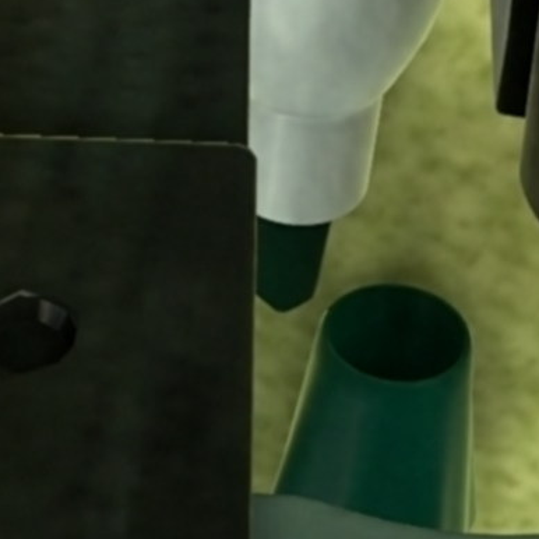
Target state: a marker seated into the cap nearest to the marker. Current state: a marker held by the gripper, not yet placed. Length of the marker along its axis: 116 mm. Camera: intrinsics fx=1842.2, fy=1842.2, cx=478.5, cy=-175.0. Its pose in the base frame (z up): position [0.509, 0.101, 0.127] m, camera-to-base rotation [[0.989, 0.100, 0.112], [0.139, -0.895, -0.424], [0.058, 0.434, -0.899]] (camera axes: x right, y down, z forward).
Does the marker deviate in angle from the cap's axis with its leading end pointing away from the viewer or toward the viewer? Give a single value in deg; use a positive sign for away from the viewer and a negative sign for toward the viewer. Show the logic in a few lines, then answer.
If it were straight, the marker would be seen about 50° from end-on
It's seen about 47° from end-on
Its tail end leans 50 - 47 = 3° toward the viewer, so its leading end points away from the viewer
Answer: +3

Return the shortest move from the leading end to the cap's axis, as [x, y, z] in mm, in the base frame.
[9.6, 0.0, -7.1]

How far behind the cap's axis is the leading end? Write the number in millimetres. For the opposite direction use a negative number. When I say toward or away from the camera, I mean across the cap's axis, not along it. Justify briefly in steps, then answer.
Leading end at (282, 305), cap at (396, 332)
Gap along the axis ≈ 8.0 mm
Pushed straight in, it lands at (272, 388)
Its miss has a component of 70.7 px toward the viewer
Scale that way ≈ 8.95 px/mm
Offset = 70.7 / 8.95 = 7.9 mm
Answer: -7.9

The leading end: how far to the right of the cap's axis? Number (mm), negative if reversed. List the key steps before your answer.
Leading end at (282, 305), cap at (396, 332)
Gap along the axis ≈ 8.0 mm
Pushed straight in, it lands at (272, 388)
Its miss has a component of 115.8 px to the left
Scale that way ≈ 12.92 px/mm
Offset = 115.8 / 12.92 = 9.0 mm
Answer: -9.0

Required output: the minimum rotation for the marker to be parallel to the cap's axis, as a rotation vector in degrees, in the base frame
[-3, 0, 0]

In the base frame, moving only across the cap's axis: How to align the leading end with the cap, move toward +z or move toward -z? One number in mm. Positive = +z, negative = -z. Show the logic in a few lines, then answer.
Move to the right ≈ 9.0 mm, along [1.00, 0.00, 0.08]
Move away from the viewer ≈ 7.9 mm, along [0.08, 0.00, -1.00]
z: 9.0 × 0.08 + 7.9 × -1.0 = -7.2 mm
Answer: -7.2

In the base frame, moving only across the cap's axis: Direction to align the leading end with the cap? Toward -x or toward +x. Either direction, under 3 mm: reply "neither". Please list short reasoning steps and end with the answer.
Move to the right ≈ 9.0 mm, along [1.00, 0.00, 0.08]
Move away from the viewer ≈ 7.9 mm, along [0.08, 0.00, -1.00]
x: 9.0 × 1.0 + 7.9 × 0.08 = 9.6 mm
Answer: +x

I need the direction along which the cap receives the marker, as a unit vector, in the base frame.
[0.00, -1.00, 0.00]

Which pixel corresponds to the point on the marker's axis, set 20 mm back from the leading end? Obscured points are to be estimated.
(307, 85)

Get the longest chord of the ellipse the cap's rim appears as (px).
138 px

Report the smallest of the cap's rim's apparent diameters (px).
93 px

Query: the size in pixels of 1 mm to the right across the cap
12.6

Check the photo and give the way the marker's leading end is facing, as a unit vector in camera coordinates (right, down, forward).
[-0.14, 0.87, 0.47]

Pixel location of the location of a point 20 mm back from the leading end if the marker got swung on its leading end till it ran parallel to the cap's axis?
(309, 77)
